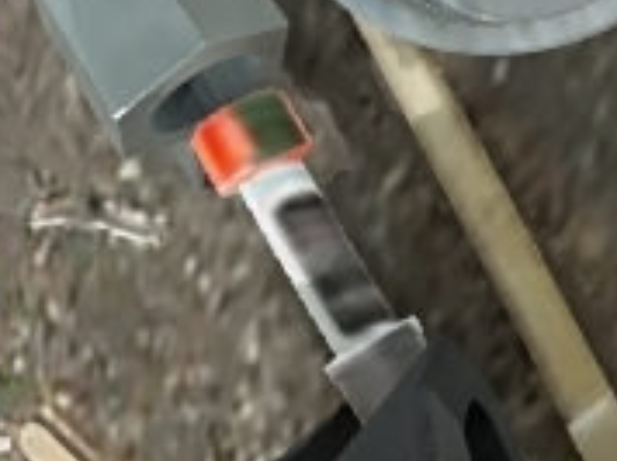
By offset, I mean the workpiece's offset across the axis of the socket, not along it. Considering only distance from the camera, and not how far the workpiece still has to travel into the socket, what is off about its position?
It is too far from the camera

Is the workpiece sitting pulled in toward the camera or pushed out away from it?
Pushed out away from the camera, 12.0 mm.

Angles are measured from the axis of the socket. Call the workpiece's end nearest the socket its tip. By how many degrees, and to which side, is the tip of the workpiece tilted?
4° to the right

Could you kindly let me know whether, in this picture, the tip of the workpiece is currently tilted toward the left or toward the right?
The tip is tilted toward the right.

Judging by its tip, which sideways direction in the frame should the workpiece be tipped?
Left

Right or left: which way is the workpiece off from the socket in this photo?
It's off to the right.

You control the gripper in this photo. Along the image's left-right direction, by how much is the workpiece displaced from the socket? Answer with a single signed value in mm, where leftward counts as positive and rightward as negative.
-2.7 mm

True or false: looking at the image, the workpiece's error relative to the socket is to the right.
True

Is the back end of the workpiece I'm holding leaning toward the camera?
No.
